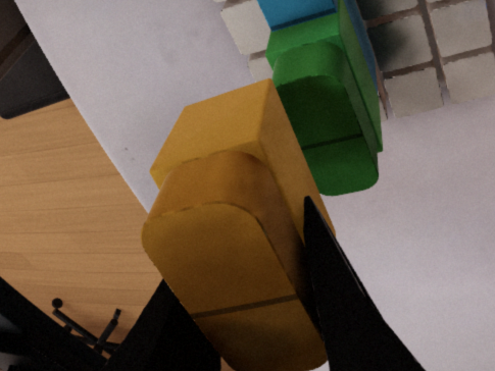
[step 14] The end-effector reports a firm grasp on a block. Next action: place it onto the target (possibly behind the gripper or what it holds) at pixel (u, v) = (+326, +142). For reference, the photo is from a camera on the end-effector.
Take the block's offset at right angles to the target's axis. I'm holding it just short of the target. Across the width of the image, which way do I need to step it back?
To the right.
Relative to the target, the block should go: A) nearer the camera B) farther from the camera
B
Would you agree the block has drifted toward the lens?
Yes
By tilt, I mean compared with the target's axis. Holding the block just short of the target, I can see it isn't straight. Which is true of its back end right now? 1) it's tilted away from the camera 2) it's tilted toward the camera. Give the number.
2
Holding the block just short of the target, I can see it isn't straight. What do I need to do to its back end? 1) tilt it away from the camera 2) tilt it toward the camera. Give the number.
1
